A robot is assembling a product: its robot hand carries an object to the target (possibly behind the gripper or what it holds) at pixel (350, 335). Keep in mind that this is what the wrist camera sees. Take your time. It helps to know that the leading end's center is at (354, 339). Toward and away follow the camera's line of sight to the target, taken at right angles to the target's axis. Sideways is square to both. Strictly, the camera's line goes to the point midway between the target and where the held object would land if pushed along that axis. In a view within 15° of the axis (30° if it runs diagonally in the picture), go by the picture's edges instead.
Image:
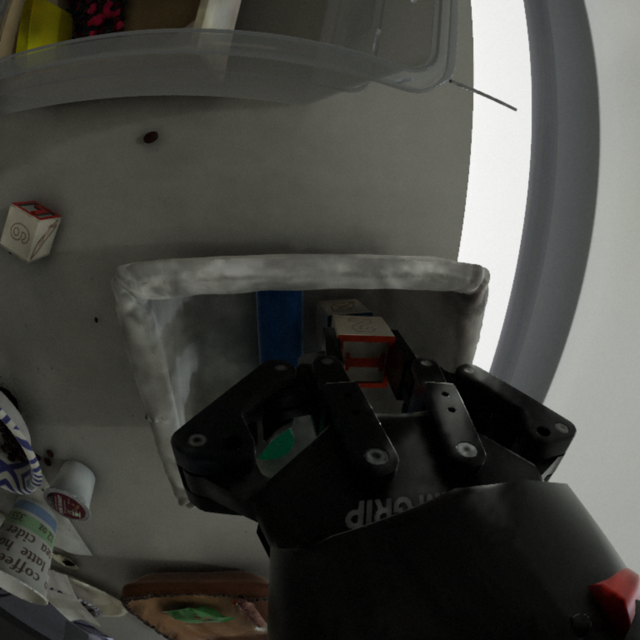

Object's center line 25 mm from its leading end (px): (361, 359)
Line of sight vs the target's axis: 31 degrees
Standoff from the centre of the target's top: 14.1 mm
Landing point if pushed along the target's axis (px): (347, 330)
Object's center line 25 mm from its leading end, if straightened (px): (371, 359)
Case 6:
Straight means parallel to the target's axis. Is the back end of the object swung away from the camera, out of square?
No
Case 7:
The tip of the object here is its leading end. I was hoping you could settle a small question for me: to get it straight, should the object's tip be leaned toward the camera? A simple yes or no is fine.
Yes
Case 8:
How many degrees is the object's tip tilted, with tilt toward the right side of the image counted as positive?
9°
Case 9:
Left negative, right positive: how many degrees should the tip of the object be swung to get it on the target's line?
-9°
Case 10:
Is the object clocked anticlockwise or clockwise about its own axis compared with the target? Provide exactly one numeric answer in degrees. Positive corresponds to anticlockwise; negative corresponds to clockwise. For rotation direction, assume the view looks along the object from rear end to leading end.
-3
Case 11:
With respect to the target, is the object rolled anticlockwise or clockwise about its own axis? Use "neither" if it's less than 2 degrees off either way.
Clockwise
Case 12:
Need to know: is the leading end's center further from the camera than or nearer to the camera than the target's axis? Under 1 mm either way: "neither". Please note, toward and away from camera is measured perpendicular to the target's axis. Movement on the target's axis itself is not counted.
Nearer
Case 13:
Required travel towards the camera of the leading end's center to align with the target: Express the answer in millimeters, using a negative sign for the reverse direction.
-4.3
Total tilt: 12 degrees
